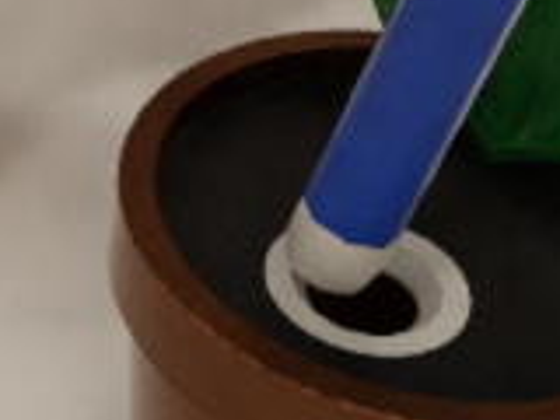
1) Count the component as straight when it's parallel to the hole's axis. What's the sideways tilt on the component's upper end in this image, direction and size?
Right, 10°
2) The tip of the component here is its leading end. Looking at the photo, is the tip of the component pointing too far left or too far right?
It's pointing too far left.
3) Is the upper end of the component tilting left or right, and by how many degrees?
Right, 10 degrees
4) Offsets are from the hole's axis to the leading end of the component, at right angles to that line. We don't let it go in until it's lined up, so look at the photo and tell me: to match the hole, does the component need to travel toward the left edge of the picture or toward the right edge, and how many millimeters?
Toward the right edge, 4.7 mm
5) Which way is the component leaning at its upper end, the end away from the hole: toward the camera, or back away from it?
Back away from it
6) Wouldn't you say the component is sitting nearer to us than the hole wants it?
Yes
